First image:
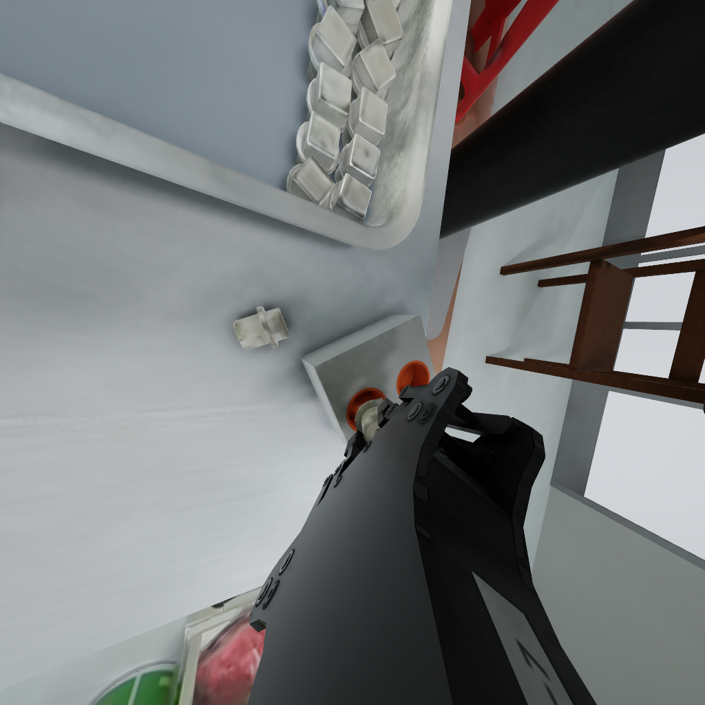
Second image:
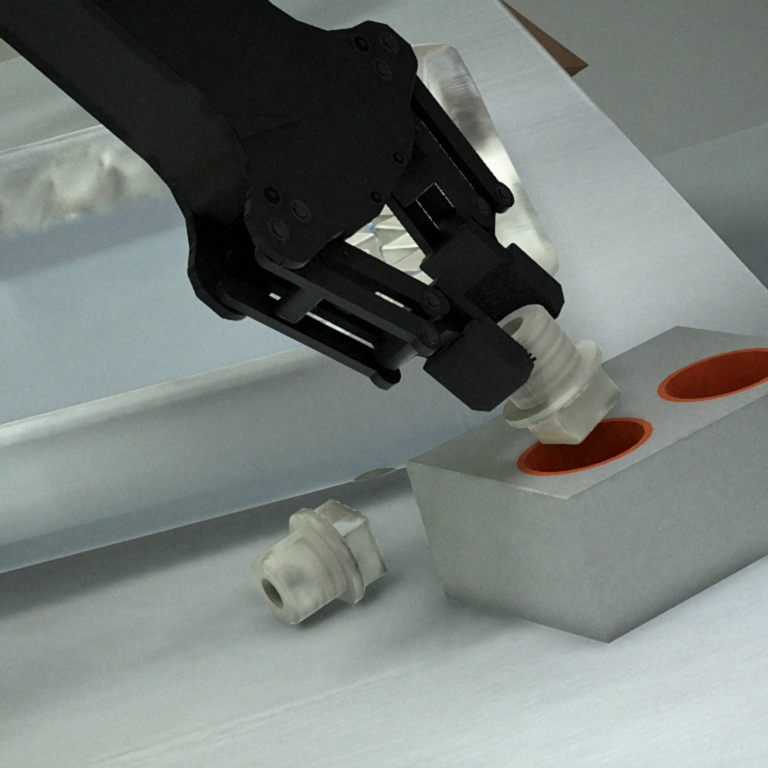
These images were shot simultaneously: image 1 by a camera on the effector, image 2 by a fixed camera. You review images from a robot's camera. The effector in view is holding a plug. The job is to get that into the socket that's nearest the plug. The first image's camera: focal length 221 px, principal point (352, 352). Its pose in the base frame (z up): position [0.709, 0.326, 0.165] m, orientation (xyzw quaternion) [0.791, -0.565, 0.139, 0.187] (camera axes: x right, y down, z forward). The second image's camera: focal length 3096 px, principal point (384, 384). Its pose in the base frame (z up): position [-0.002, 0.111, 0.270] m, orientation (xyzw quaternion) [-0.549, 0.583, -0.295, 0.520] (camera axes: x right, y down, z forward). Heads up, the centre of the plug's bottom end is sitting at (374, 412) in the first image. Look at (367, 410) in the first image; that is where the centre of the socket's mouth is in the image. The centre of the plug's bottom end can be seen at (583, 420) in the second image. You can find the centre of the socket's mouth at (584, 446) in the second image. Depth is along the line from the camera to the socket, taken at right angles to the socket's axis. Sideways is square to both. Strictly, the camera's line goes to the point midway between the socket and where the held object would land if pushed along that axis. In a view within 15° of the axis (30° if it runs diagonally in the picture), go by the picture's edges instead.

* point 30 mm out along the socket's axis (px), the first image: (393, 429)
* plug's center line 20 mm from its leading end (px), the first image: (379, 427)
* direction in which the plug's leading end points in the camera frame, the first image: [-0.05, -0.16, 0.99]
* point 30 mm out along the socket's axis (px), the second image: (550, 328)
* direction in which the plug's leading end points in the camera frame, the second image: [0.62, 0.72, 0.31]
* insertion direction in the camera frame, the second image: [0.28, 0.92, 0.28]
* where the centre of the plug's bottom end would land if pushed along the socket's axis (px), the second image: (590, 443)
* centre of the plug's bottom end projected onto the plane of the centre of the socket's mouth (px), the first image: (369, 409)
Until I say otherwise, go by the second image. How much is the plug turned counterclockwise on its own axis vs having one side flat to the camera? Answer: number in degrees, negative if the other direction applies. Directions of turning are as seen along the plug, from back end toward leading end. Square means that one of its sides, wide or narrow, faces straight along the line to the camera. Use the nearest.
23
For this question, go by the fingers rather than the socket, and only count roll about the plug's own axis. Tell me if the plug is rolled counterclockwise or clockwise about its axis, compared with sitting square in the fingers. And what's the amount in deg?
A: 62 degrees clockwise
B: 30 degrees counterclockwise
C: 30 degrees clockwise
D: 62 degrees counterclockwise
C
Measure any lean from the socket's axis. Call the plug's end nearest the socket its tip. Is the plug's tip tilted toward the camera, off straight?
No.
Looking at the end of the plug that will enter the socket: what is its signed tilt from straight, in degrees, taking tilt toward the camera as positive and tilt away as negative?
-5°
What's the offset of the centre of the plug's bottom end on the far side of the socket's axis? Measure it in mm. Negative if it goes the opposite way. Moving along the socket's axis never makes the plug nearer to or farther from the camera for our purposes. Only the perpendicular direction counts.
1
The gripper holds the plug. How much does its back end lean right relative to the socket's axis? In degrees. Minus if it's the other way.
-22
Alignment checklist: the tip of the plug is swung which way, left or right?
right
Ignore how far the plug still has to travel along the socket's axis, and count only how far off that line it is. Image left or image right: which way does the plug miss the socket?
Image right
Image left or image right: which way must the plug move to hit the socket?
Image left
